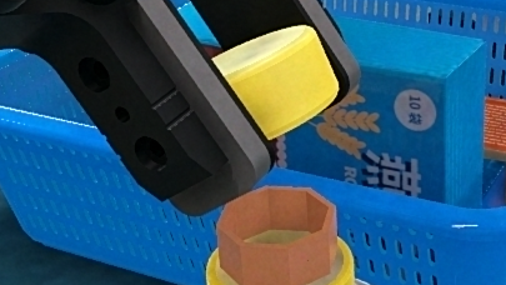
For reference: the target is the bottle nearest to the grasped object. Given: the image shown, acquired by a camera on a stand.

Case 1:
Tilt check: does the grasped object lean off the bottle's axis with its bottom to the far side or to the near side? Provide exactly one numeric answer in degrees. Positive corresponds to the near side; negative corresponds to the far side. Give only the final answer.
+13
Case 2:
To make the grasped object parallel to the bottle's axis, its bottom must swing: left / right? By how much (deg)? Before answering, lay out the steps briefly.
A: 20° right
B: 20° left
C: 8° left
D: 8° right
Bottom at [270, 121]
10 mm back along its center line: [248, 73]
If it were straight, that would be at [266, 73]
The difference has a component of 18.4 px left
At about 5.39 px/mm, that's 18.4 / 5.39 = 3.4 mm
Its top leans asin(3.4 / 10) = 20° that way, so its bottom points right
Answer: B
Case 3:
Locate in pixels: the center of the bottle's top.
[276, 215]
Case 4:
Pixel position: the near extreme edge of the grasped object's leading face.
[265, 144]
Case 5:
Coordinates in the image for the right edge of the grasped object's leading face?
[341, 90]
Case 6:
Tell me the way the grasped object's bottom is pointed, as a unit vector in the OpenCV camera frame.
[0.39, 0.90, 0.21]
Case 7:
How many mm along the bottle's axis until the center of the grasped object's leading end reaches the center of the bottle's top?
21.3 mm
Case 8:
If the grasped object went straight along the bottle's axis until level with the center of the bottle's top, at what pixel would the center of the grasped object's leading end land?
[276, 217]
